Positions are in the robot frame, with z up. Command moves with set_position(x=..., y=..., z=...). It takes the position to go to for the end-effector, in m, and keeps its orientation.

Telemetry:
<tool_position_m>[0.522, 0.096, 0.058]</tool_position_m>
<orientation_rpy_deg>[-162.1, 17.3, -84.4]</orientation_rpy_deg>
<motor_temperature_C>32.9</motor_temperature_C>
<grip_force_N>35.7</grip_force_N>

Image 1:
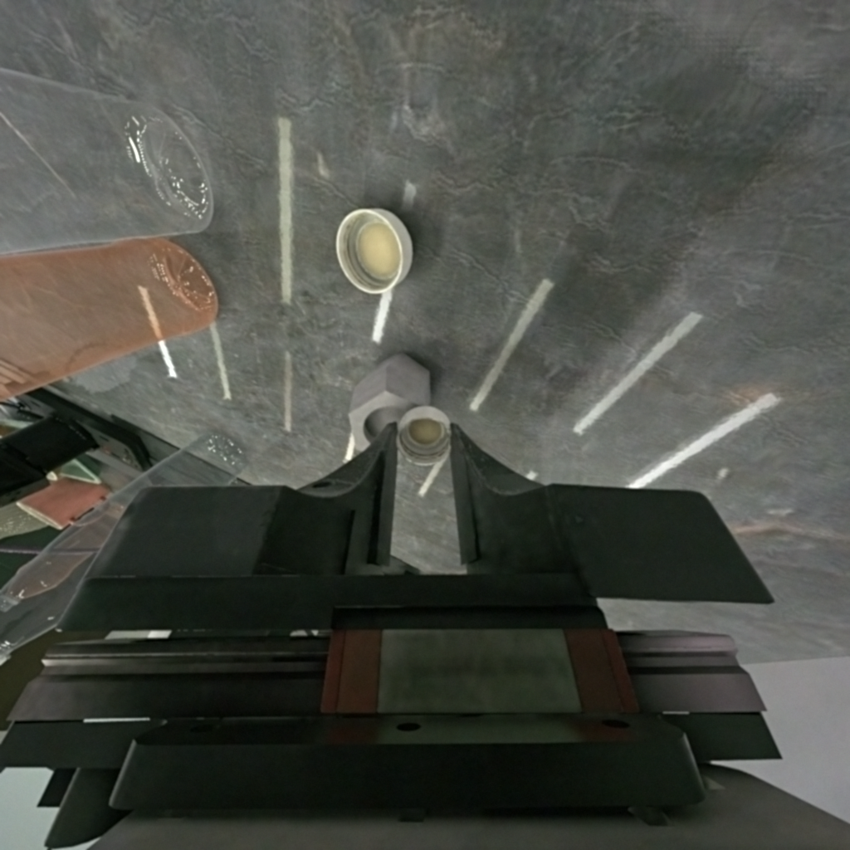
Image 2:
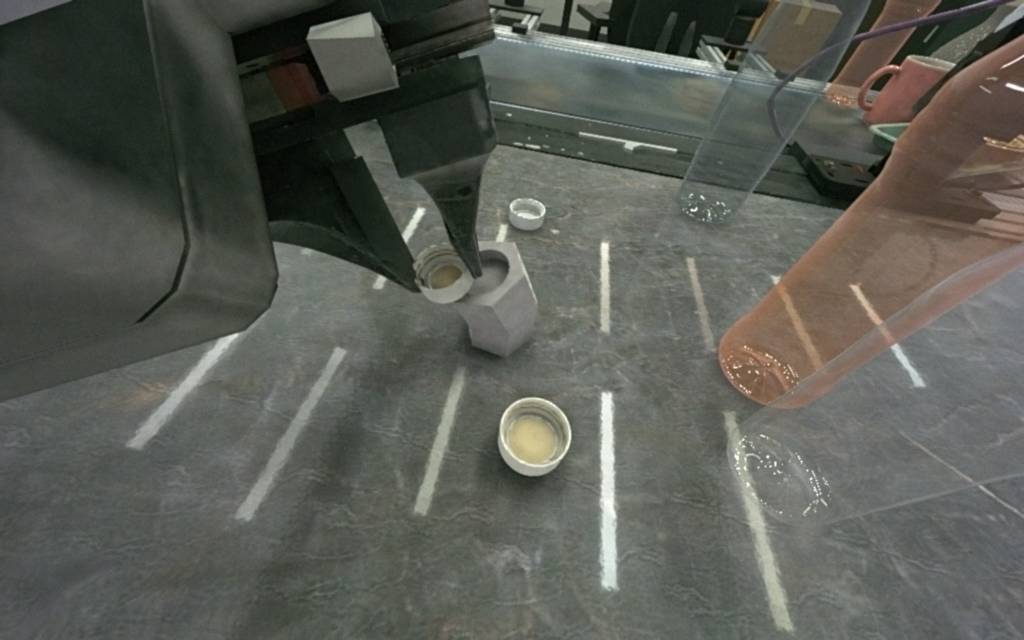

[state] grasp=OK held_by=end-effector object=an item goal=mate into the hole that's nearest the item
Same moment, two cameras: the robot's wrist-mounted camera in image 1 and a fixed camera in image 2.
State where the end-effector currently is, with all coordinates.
[0.522, 0.096, 0.058]
